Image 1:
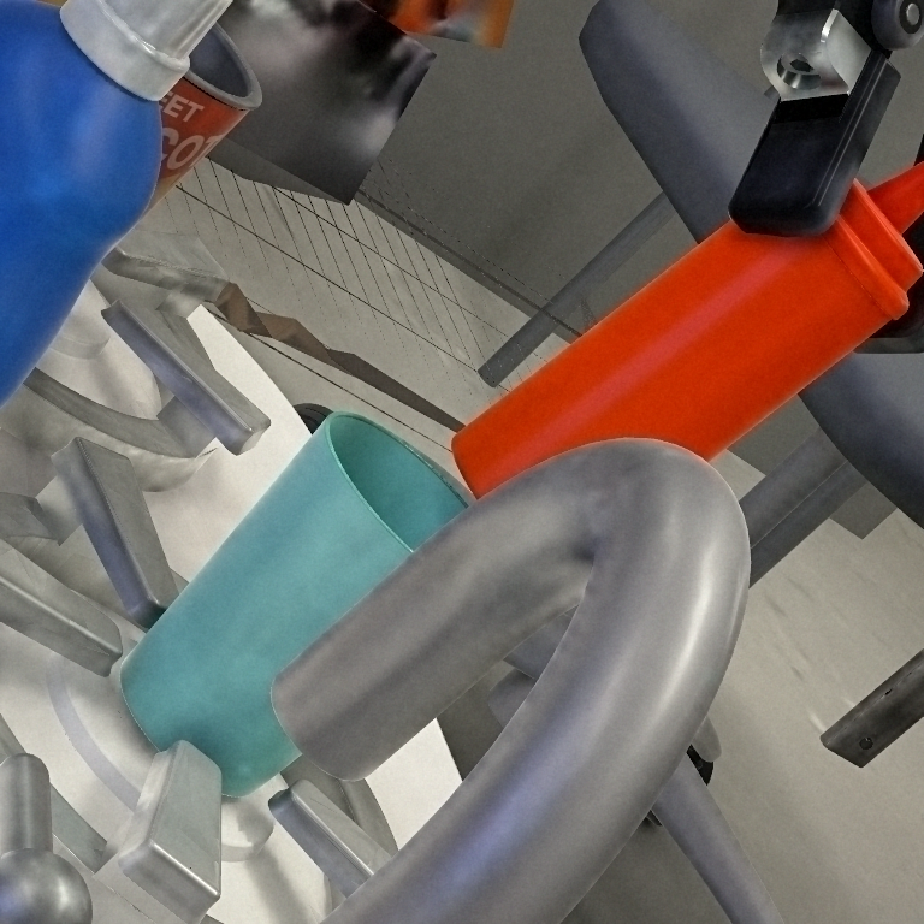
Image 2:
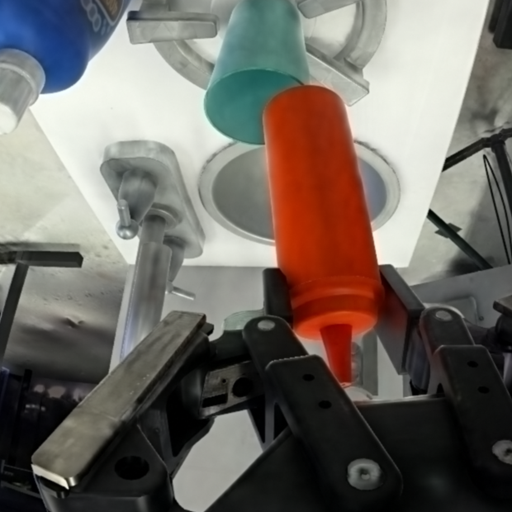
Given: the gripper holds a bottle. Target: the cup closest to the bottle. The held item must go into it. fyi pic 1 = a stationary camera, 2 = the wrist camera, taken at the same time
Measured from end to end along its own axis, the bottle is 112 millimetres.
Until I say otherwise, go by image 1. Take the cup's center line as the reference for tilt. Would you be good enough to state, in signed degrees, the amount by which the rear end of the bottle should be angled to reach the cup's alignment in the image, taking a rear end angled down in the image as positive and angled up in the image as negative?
-6°

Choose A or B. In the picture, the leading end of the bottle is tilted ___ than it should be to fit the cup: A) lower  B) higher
B

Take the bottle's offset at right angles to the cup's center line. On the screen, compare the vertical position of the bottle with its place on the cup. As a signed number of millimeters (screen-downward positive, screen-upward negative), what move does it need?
-12.3 mm

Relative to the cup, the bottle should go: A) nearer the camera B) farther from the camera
A

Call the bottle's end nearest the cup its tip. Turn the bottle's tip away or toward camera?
away
